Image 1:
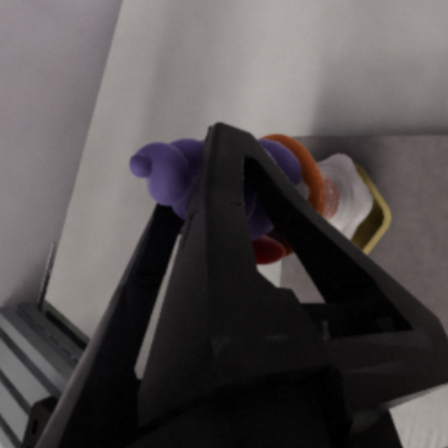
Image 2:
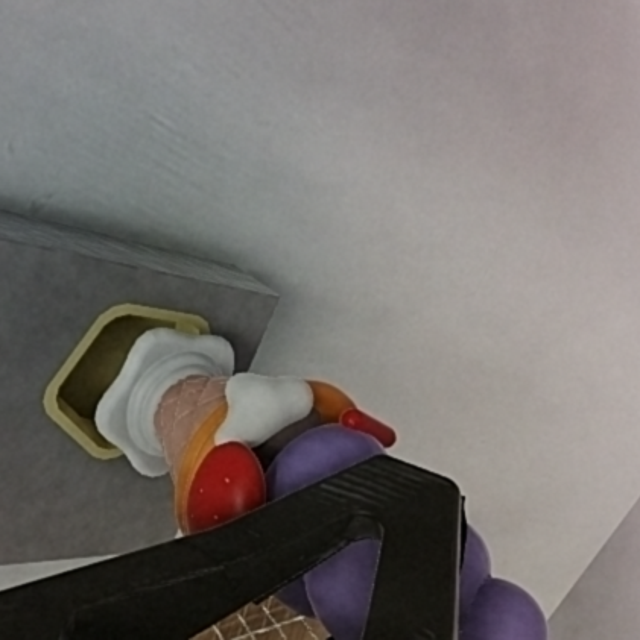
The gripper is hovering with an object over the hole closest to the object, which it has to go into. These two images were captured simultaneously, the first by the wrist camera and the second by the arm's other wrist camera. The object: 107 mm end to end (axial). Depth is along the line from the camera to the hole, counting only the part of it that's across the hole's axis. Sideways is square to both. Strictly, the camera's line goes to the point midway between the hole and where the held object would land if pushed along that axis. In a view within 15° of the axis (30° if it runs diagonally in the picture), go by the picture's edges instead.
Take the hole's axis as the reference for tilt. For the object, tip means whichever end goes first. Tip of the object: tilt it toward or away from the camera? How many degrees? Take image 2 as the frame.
Toward, 6.0°
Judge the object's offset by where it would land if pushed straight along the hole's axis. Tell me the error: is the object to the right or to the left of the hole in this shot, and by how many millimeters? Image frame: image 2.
To the right, 4.3 millimeters
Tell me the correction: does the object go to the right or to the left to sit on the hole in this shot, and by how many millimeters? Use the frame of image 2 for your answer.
To the left, 4.3 millimeters
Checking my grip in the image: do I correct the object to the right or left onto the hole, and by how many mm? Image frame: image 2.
Left, 4.3 mm
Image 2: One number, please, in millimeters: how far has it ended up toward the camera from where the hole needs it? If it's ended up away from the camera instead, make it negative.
-5.2 mm
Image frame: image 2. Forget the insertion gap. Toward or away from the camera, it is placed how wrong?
Too far away from the camera
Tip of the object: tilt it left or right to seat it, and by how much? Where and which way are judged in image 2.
Right by 8.3°
